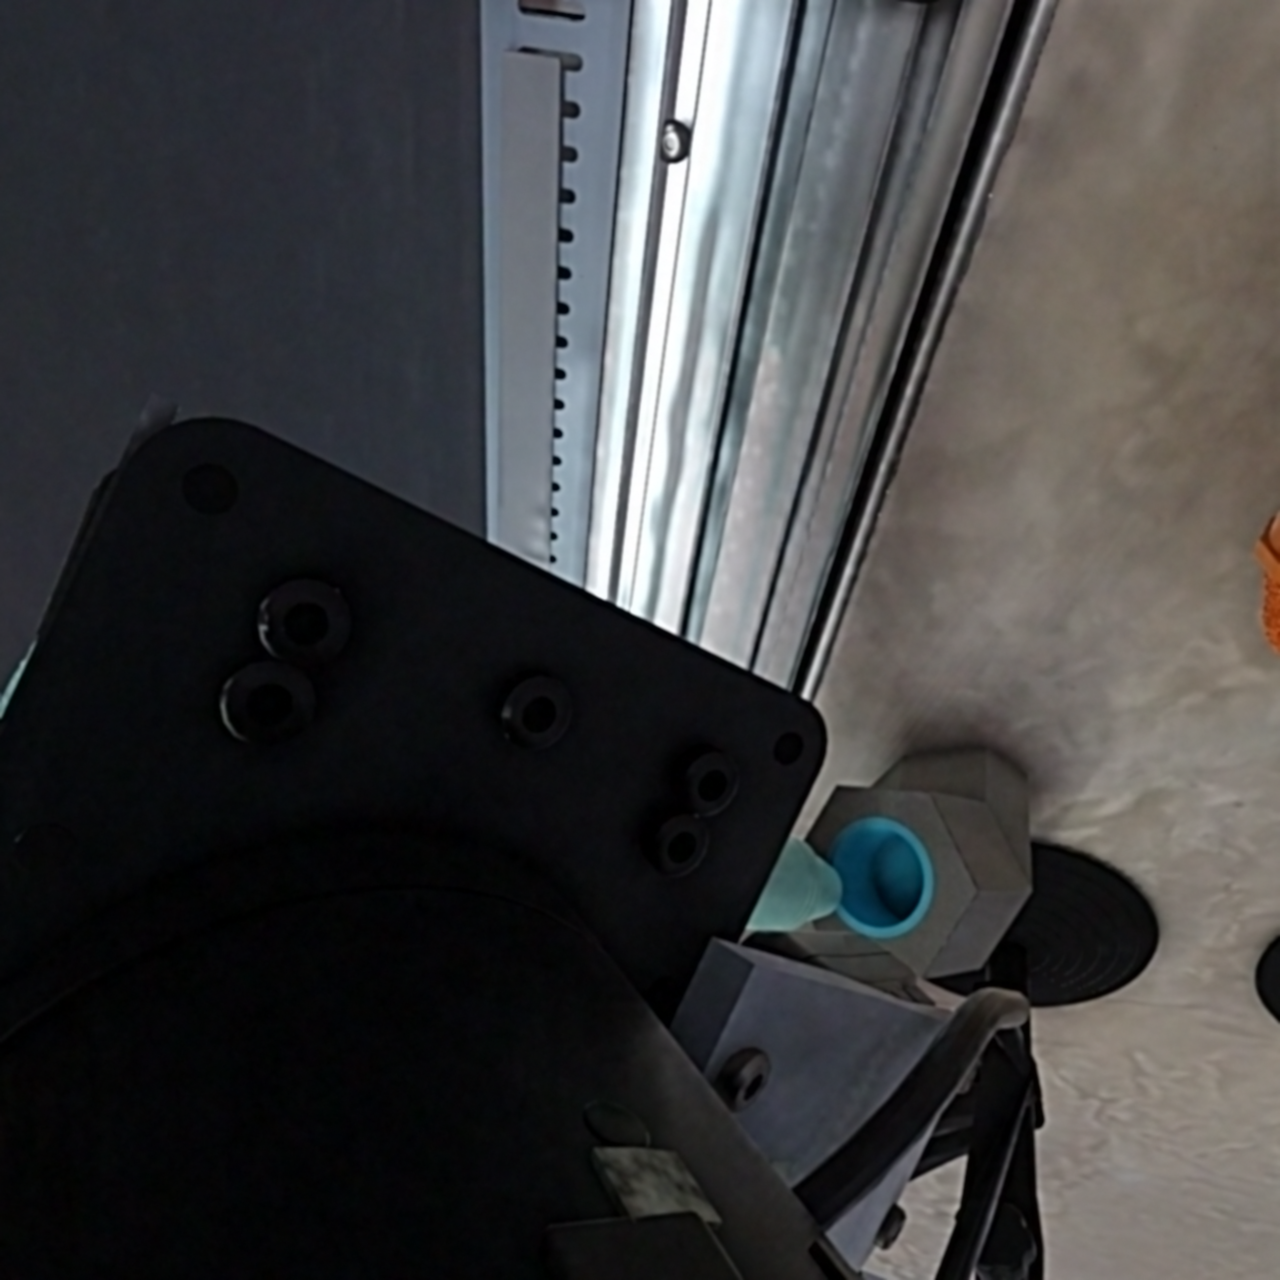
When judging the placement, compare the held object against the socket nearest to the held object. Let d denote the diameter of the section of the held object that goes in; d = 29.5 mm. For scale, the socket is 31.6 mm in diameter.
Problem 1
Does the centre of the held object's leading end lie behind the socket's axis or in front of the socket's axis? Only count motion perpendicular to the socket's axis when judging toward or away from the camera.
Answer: behind

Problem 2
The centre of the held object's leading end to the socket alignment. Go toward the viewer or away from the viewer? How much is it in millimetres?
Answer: 19.8 mm toward

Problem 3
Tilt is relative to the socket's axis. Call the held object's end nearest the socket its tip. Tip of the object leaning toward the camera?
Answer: No

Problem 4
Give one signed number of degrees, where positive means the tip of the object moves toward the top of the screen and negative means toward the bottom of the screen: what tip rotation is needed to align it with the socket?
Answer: 5

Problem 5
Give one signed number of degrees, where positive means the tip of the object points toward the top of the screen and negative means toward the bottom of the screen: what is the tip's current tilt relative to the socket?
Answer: -5

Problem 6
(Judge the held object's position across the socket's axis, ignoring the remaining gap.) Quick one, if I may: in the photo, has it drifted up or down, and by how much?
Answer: Down, 4.3 mm

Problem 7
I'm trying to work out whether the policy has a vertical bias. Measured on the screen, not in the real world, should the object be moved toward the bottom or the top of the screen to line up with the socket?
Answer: Top
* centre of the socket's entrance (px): (876, 876)
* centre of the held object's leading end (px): (820, 889)
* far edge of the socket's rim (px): (831, 876)
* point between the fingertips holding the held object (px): (252, 747)
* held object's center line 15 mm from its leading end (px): (798, 885)
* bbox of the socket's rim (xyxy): [832, 826, 924, 927]
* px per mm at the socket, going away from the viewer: 2.9
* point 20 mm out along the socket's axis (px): (847, 875)
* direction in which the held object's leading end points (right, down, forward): [0.62, 0.30, 0.73]
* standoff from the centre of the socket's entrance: 1.1 mm
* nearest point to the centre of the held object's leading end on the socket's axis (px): (874, 876)
